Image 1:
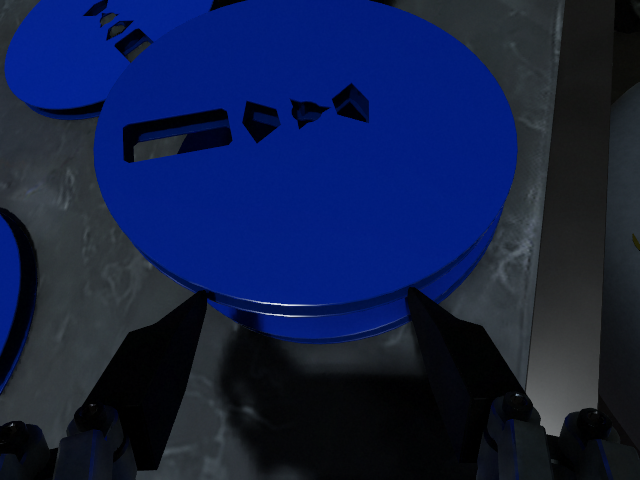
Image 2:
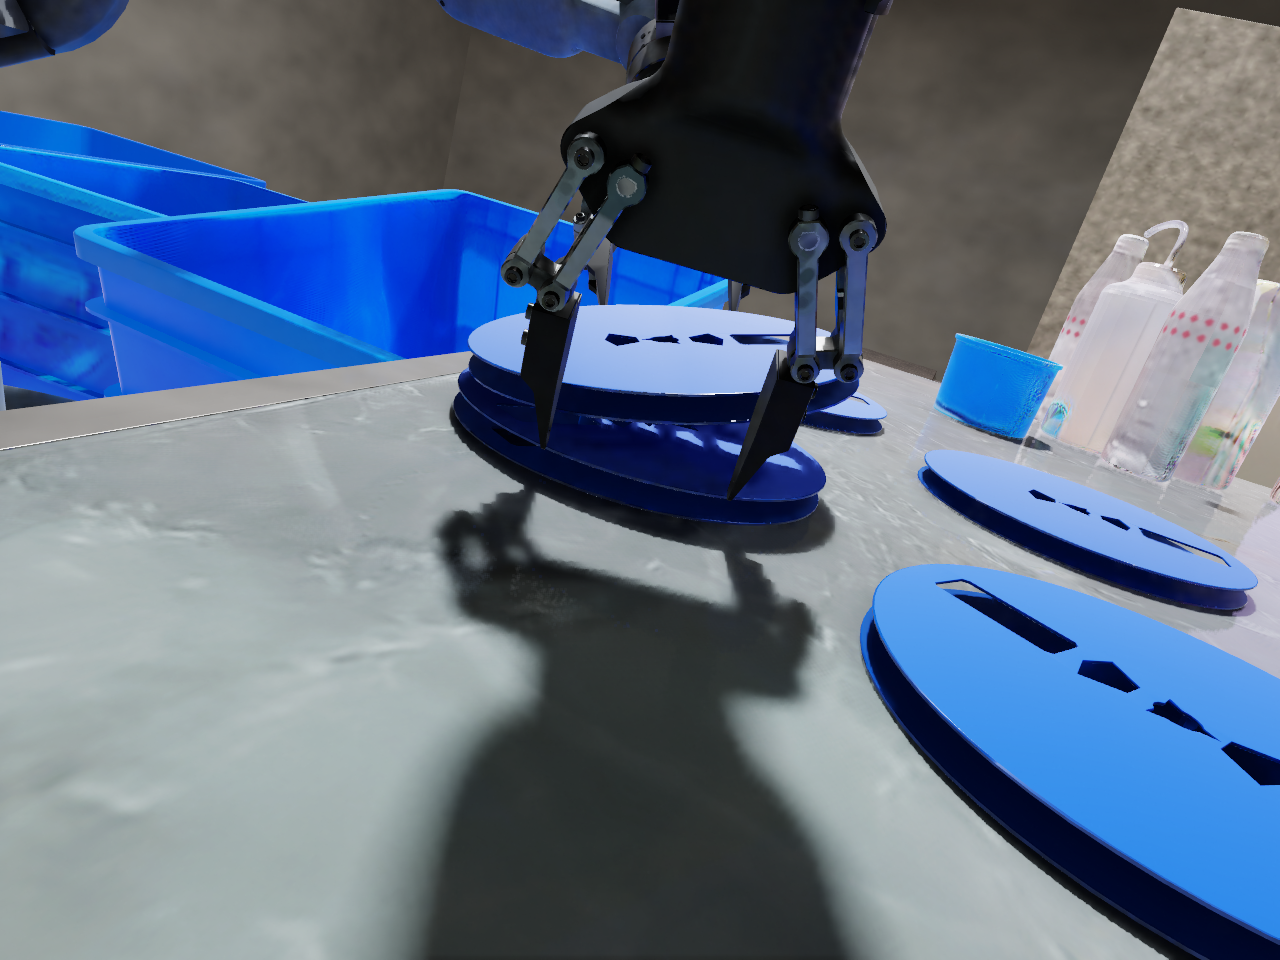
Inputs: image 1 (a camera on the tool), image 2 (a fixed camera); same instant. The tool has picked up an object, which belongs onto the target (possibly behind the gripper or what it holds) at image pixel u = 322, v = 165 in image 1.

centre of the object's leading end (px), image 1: [307, 130]
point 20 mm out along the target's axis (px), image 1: [313, 140]
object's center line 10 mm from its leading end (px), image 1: [306, 114]
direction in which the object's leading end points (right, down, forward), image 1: [0.00, 0.50, 0.87]
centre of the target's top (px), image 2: [645, 419]
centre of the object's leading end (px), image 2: [663, 364]
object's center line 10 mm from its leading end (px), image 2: [664, 343]
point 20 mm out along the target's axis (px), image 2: [657, 379]
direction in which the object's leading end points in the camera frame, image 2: [-0.04, 0.92, 0.38]
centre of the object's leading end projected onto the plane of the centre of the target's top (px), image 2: [647, 419]
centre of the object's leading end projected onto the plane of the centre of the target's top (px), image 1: [320, 166]
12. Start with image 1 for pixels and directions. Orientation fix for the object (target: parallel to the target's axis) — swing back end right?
no
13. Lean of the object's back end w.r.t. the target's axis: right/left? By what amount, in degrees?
right, 14°
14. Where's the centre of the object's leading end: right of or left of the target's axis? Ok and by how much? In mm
left, 1 mm
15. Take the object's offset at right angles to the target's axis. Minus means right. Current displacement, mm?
1 mm
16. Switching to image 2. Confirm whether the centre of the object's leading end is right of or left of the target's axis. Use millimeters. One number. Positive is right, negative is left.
1
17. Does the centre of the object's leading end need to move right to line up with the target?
no
